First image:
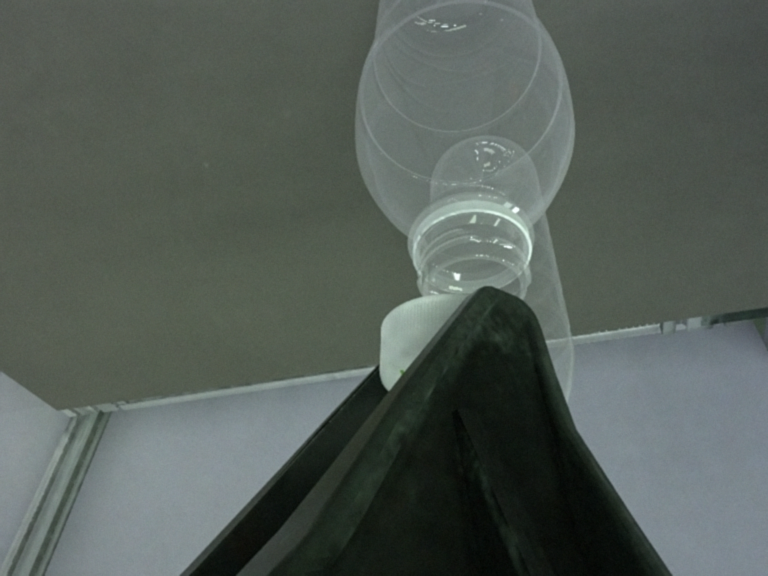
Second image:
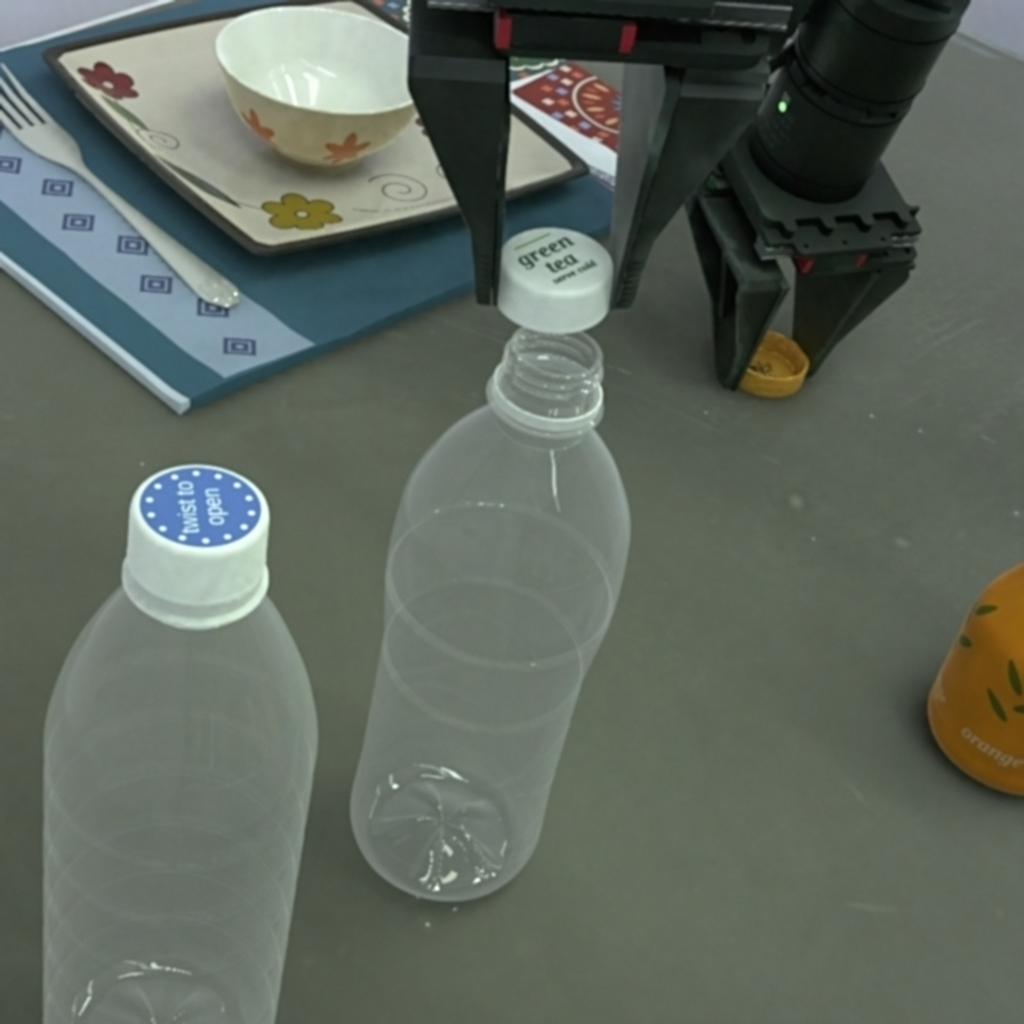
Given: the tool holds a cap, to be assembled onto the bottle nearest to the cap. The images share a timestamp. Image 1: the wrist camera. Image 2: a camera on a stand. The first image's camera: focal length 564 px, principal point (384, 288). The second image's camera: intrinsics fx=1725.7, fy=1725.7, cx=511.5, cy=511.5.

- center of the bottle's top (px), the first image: (474, 291)
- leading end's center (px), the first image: (448, 332)
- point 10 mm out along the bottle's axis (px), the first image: (476, 324)
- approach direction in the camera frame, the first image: [0.05, -0.74, 0.67]
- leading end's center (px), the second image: (551, 298)
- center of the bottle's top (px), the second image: (557, 348)
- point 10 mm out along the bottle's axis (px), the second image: (564, 318)
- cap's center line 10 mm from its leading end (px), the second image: (555, 267)
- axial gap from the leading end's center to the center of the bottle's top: 12 mm
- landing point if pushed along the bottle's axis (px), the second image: (543, 335)
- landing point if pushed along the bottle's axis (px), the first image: (447, 291)

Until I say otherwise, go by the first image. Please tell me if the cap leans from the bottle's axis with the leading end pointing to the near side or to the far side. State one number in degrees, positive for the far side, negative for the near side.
-6.0

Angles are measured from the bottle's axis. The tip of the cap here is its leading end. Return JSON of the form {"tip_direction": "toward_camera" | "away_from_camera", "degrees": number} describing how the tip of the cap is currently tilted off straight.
{"tip_direction": "toward_camera", "degrees": 6.0}

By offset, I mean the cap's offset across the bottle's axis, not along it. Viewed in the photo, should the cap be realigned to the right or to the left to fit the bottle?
Right

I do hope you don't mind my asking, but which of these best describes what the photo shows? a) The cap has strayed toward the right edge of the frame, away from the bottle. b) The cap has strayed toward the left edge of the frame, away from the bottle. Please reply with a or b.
b

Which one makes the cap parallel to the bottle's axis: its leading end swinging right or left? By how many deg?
left, 1.0 degrees

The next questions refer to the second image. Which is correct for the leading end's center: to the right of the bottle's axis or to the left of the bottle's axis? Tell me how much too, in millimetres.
left, 4 mm

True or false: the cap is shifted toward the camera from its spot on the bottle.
False
